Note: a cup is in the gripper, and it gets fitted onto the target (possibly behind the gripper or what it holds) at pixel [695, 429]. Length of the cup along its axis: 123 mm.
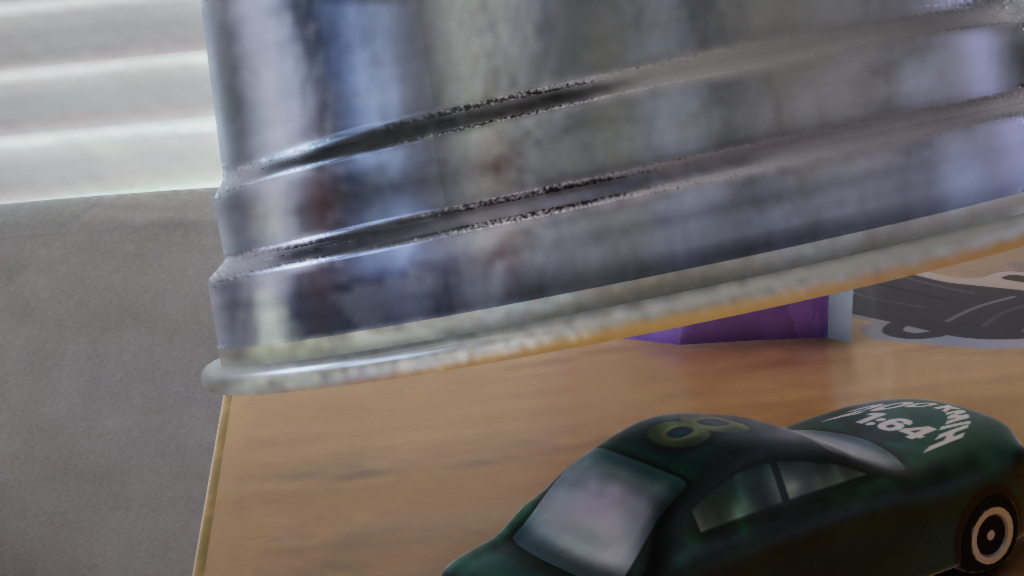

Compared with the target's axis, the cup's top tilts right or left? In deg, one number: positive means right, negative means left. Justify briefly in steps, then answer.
Leading end at (657, 295)
30 mm back along its center line: (600, 13)
If it were straight, that would be at (636, 8)
The difference has a component of 36.9 px left
At about 9.76 px/mm, that's 36.9 / 9.76 = 3.8 mm
Its top leans asin(3.8 / 30) = 7° that way, so its leading end points right
So: -7

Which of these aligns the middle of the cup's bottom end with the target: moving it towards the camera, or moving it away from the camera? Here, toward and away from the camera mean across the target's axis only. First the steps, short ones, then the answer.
Leading end at (657, 295), target at (695, 429)
Gap along the axis ≈ 14.9 mm
Pushed straight on, it lands at (667, 428)
Its miss has a component of 2.2 px away from the camera
Scale that way ≈ 3.1 px/mm
Offset = 2.2 / 3.1 = 0.7 mm
So: Towards

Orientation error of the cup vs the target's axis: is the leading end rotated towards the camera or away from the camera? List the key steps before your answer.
If it were straight, the cup would be seen about 75° from end-on
It's seen about 86° from end-on
Its top leans 86 - 75 = 11° away from the camera, so its leading end points towards the camera
So: Towards

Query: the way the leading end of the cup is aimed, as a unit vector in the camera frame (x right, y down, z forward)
[0.20, 0.98, 0.05]

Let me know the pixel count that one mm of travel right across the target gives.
9.4
